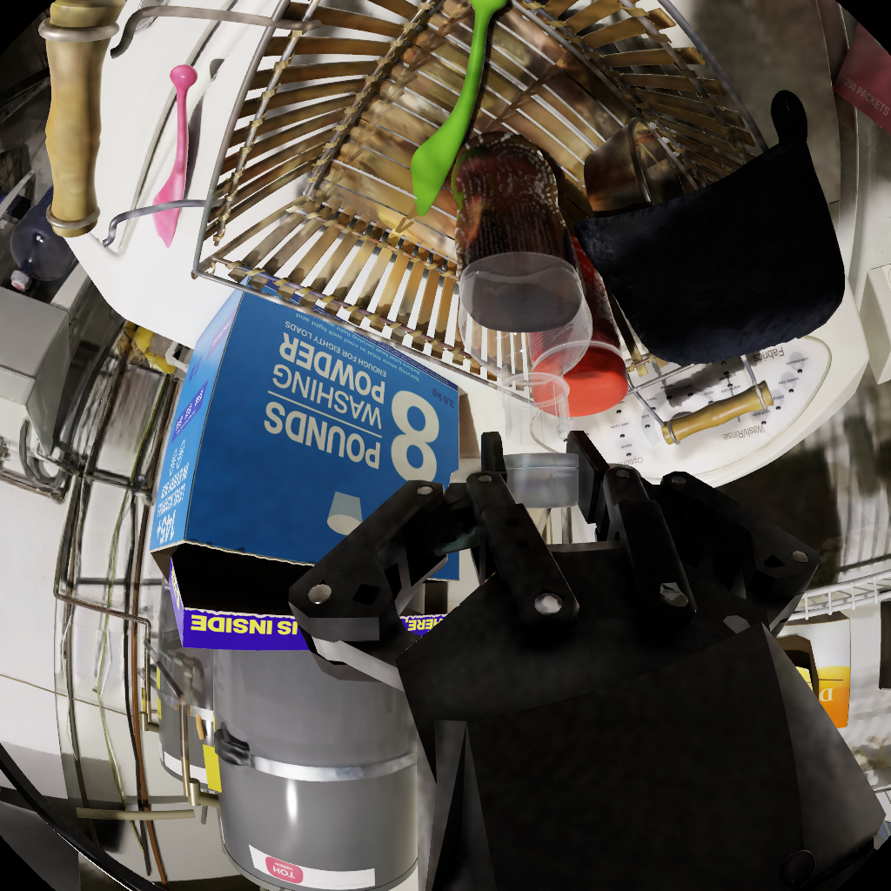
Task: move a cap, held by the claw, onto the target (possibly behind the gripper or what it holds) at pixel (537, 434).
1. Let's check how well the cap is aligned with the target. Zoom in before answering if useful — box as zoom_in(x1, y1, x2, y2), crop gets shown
zoom_in(440, 410, 600, 570)
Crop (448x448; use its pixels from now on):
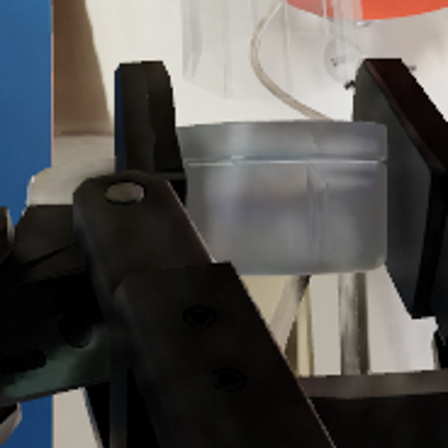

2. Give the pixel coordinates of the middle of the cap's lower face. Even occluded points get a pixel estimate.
x=275, y=129

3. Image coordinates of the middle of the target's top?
x=272, y=68

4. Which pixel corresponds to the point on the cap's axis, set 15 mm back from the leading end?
x=276, y=238

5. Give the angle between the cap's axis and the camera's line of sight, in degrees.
86 degrees

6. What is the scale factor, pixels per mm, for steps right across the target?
7.0

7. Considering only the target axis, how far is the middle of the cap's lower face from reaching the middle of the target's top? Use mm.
10 mm

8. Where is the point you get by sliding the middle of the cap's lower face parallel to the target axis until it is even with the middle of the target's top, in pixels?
x=271, y=64

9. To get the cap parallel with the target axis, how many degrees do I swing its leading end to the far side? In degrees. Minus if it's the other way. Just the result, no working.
16

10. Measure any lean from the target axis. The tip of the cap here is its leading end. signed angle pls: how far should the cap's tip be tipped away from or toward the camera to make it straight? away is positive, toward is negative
+16°

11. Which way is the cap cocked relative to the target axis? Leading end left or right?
Right

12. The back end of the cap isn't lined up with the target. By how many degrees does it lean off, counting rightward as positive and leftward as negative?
-2°

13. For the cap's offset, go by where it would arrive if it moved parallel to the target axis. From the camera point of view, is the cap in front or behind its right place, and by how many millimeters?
In front, 2 mm

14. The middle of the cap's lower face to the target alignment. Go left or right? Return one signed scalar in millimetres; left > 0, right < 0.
0
